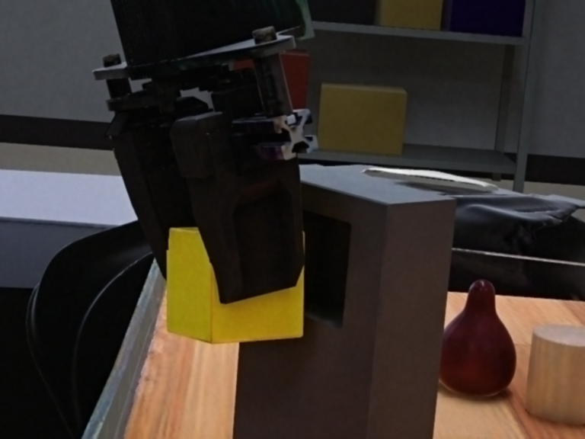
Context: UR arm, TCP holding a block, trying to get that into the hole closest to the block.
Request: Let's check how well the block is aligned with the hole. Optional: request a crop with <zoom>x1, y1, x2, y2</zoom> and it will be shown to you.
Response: <zoom>110, 110, 400, 400</zoom>
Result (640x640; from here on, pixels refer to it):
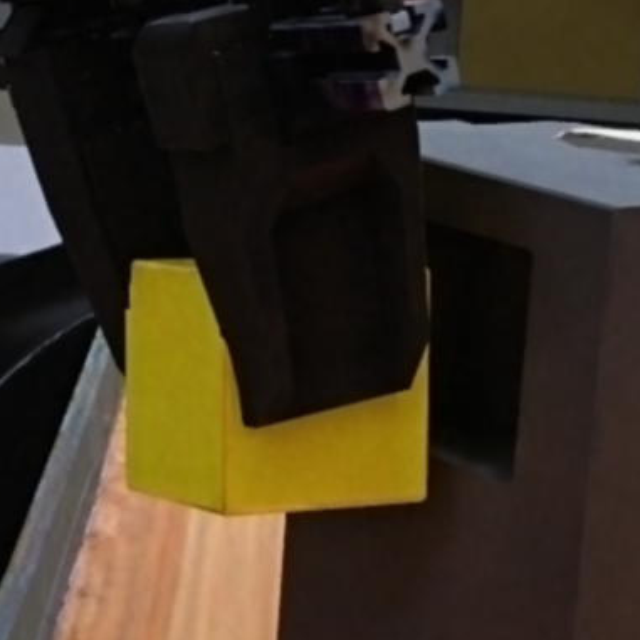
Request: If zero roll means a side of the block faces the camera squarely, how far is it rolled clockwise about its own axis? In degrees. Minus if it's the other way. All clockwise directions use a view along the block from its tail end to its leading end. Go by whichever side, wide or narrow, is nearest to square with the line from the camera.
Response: 7
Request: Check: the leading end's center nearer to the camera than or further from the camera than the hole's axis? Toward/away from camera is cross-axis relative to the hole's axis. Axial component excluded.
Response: Further
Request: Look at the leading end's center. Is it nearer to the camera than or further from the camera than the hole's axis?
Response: Further
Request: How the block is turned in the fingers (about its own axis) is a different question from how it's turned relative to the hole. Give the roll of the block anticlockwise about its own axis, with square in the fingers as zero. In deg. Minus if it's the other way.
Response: -1
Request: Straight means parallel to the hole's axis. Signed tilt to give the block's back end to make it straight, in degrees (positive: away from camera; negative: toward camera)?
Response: -8°
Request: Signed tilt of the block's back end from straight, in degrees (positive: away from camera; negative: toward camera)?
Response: +8°
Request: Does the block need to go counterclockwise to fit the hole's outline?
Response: No
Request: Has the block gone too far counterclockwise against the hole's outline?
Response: Yes
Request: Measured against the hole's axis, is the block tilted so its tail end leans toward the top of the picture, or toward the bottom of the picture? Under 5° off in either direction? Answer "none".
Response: none
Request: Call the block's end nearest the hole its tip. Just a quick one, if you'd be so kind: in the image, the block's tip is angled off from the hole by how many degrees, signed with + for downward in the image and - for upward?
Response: +3°
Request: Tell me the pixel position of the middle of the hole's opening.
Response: (448, 344)
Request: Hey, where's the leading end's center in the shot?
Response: (373, 374)
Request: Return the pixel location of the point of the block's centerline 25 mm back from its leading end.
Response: (201, 383)
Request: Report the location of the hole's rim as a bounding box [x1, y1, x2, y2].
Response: [370, 208, 533, 486]
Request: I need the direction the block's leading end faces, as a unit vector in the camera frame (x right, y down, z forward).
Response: [0.85, -0.02, 0.52]
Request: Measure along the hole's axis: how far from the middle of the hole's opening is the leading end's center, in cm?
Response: 0.60 cm
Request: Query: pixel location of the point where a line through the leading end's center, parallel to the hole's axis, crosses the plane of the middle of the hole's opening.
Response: (408, 370)
